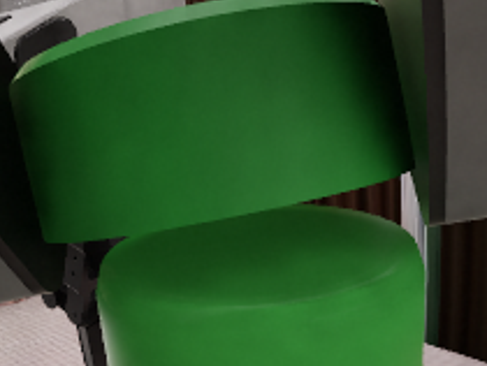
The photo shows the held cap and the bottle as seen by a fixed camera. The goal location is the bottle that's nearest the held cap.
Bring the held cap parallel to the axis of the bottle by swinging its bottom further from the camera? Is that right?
Yes

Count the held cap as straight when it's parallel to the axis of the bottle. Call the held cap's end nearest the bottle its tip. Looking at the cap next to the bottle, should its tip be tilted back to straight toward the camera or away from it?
Its tip should be tilted back away from the camera.

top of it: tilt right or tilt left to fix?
right

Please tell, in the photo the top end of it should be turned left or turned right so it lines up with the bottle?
right

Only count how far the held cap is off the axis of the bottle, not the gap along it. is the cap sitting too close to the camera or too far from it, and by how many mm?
too far from the camera, 4.7 mm

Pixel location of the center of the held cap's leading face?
[228, 195]

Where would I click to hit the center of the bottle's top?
[258, 247]

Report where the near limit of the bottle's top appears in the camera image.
[266, 313]

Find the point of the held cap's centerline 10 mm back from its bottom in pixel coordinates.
[209, 104]

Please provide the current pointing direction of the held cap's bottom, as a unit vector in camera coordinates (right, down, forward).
[0.21, 0.94, 0.26]

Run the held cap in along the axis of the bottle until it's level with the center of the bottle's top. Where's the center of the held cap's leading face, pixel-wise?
[232, 235]
